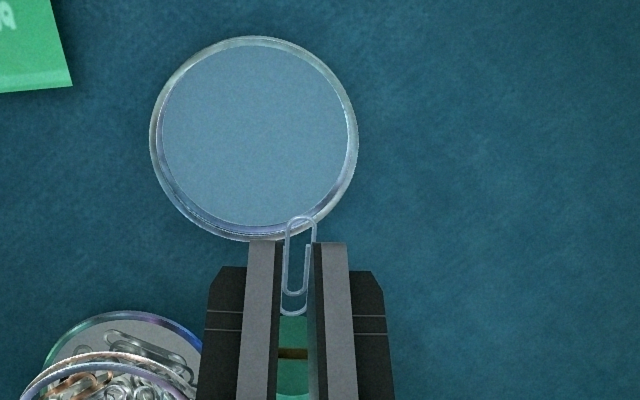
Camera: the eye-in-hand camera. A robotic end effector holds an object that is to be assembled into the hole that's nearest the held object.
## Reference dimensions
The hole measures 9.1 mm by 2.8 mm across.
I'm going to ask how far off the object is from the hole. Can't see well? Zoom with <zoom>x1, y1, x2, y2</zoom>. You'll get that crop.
<zoom>160, 140, 420, 400</zoom>
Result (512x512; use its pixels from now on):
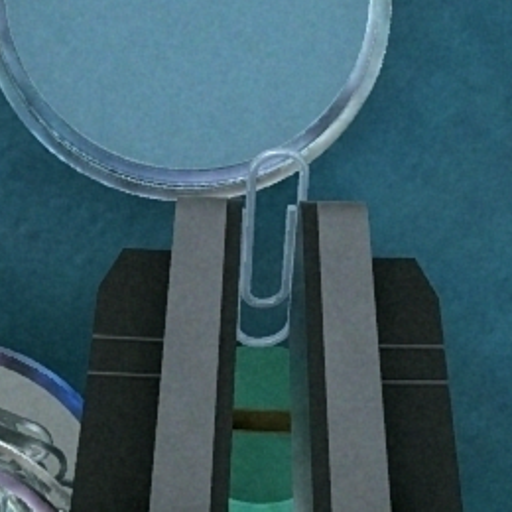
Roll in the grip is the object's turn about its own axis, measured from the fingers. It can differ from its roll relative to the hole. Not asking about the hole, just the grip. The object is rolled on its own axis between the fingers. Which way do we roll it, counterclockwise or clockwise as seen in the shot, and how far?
Clockwise, 9°
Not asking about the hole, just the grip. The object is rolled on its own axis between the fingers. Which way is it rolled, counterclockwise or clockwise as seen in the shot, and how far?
Counterclockwise, 9°
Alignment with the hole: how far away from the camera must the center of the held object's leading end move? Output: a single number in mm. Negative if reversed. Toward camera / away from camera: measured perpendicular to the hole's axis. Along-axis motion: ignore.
+5
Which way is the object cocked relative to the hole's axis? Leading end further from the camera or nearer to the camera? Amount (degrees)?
14 degrees nearer
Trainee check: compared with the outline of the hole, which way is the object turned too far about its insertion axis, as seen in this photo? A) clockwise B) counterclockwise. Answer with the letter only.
B
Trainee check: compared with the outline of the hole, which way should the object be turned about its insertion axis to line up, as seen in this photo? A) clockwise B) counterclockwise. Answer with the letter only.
A
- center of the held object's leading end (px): [261, 345]
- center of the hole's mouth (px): [260, 421]
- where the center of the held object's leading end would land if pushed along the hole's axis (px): [252, 458]
